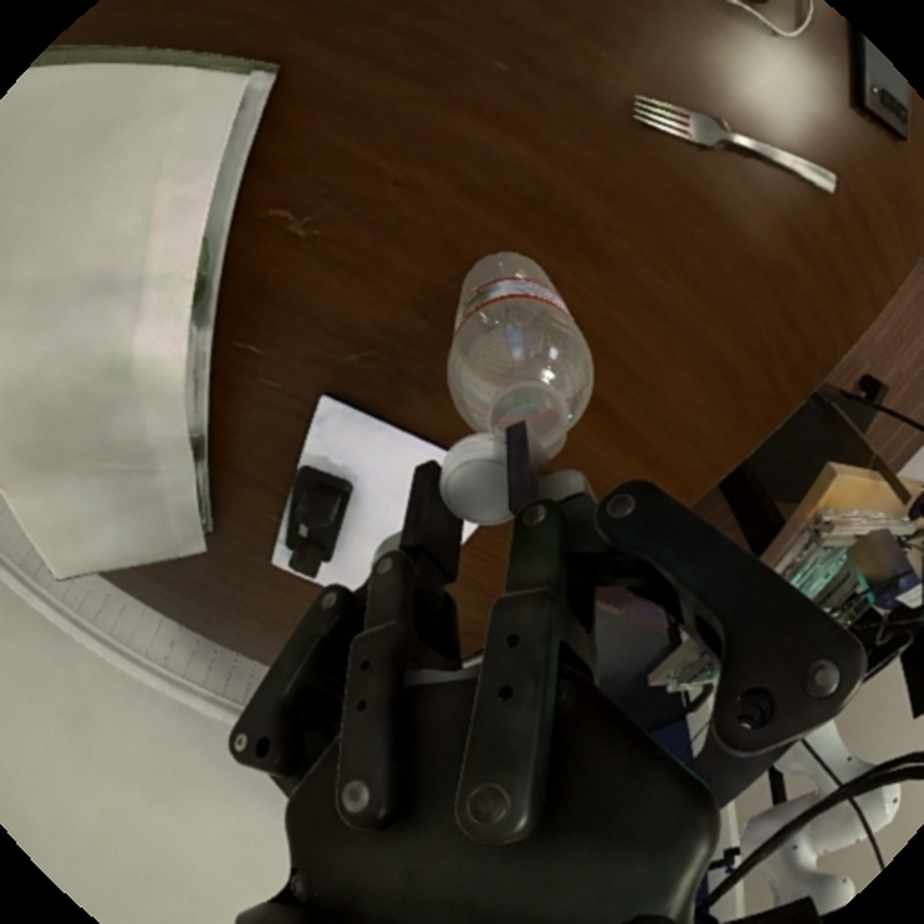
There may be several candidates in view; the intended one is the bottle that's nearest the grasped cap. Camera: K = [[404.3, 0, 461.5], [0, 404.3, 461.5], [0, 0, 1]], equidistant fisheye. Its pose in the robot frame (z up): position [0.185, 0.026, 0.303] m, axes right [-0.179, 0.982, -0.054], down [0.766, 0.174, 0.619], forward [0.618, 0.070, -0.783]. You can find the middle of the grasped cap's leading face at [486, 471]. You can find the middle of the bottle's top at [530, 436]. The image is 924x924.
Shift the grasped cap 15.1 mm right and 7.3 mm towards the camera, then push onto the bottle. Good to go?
Not yet. Swing the grasped cap's tail end 3° right and 6° away from the camera, pivoting on its leading end. Then make that move, and push it straight on.

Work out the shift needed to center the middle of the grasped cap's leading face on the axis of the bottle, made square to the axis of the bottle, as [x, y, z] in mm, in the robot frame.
[-11.4, 12.2, 0.0]

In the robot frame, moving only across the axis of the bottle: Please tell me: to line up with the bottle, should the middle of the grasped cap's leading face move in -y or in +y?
+y

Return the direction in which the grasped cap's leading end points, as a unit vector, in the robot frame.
[0.09, 0.08, -0.99]

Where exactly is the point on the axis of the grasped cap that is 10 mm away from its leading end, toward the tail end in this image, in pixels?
[484, 489]

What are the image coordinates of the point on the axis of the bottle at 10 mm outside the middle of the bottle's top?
[532, 454]

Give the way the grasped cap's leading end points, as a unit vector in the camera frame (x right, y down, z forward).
[0.12, -0.53, 0.84]

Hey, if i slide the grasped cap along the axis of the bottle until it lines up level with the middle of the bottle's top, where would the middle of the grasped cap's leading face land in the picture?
[486, 456]
